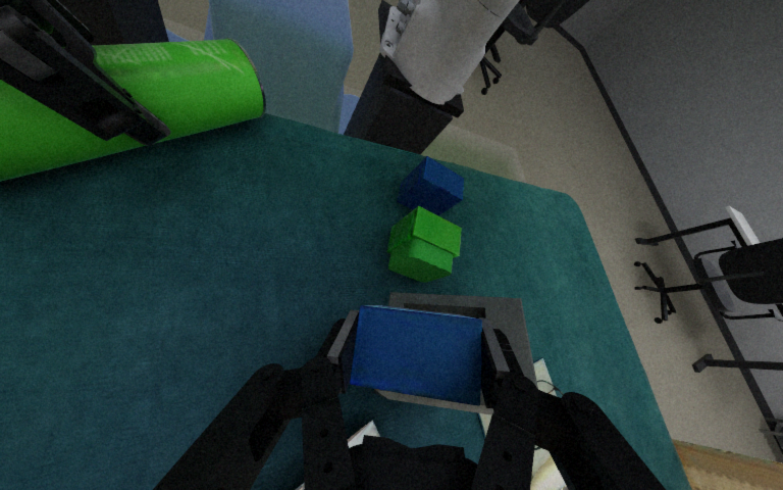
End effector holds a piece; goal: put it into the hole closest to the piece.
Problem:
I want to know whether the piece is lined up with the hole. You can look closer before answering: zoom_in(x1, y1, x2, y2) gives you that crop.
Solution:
zoom_in(320, 200, 580, 460)
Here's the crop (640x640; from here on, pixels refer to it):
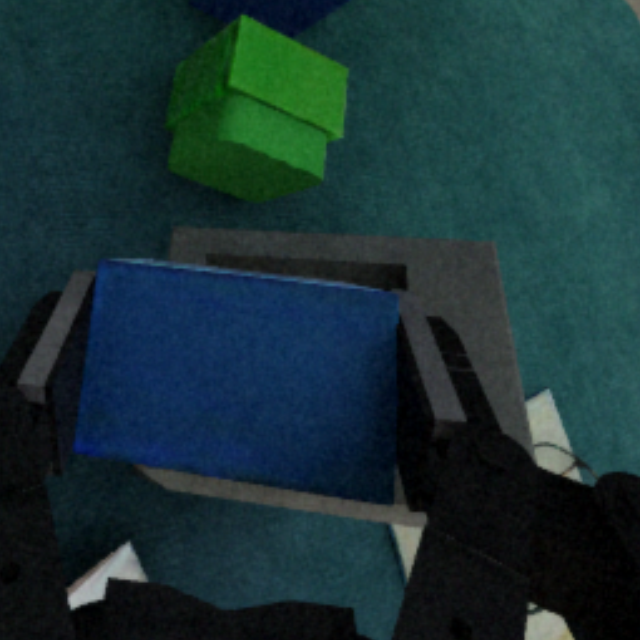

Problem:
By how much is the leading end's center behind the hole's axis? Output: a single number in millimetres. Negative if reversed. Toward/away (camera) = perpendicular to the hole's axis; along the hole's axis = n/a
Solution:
-6

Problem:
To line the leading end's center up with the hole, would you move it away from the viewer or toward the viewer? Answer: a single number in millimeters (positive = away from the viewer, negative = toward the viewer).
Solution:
6

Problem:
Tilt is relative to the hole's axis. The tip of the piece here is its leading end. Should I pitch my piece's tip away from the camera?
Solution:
No.

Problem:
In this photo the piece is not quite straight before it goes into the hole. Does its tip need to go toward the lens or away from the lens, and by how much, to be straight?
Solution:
Toward the lens, 25.1°

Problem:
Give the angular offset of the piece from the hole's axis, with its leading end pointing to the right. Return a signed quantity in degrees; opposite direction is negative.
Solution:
-1.5

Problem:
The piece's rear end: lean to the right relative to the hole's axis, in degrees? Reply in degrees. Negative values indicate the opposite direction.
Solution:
1.5

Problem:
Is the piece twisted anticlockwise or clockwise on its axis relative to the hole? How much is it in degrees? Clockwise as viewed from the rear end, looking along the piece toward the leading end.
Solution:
clockwise, 1.6 degrees

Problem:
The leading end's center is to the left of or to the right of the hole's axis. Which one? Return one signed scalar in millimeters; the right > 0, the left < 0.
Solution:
-21

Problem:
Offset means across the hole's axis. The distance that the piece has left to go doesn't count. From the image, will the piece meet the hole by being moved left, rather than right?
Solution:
No
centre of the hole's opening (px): [299, 320]
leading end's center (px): [234, 334]
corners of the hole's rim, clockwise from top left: [204, 253], [406, 264], [419, 405], [188, 380]
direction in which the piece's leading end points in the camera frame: [0.10, 0.24, 0.97]
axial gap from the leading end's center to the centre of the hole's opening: 14 mm
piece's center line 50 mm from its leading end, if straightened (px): [210, 265]
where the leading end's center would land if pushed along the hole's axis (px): [238, 349]
